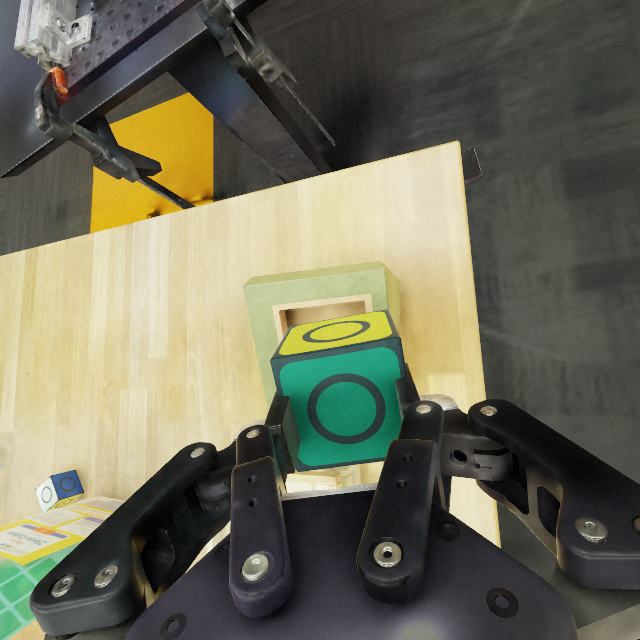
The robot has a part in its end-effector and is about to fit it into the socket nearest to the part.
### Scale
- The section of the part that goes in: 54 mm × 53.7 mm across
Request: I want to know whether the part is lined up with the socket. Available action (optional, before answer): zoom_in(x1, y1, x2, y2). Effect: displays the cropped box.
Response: zoom_in(190, 190, 480, 480)
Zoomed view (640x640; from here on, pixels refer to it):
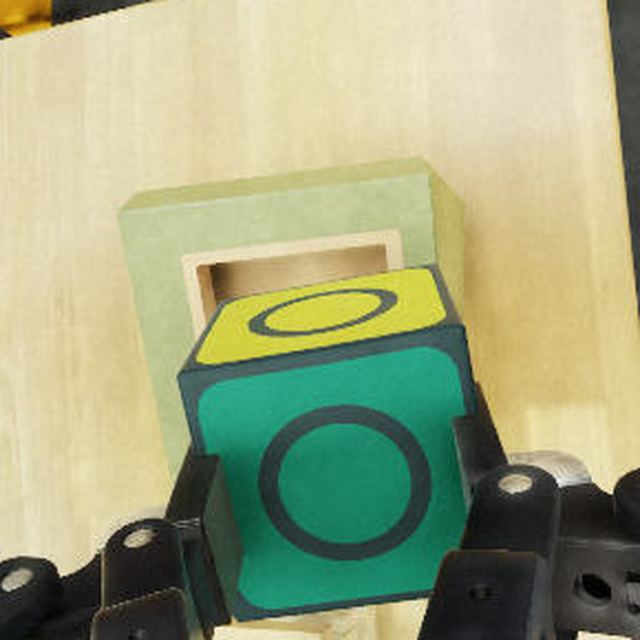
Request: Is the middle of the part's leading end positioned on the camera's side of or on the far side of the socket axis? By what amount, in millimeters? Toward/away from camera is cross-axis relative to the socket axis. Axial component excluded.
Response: camera's side, 8.5 mm
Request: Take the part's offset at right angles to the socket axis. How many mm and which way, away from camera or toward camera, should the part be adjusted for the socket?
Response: 8.5 mm away from the camera.
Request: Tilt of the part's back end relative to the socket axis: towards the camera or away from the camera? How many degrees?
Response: towards, 5°
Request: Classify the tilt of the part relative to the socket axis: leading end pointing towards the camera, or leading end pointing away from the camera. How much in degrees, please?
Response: away, 5°
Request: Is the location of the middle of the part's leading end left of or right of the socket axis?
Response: right
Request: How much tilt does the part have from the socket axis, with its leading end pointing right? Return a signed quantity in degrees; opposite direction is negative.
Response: +2
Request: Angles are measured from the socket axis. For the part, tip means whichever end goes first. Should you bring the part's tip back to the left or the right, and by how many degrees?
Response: The left, 2°
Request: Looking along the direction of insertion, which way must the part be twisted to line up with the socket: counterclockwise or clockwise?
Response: clockwise
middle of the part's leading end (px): [347, 383]
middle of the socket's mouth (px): [303, 343]
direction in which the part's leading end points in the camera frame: [0.09, -0.23, 0.97]
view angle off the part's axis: 20°
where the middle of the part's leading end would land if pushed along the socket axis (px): [345, 318]
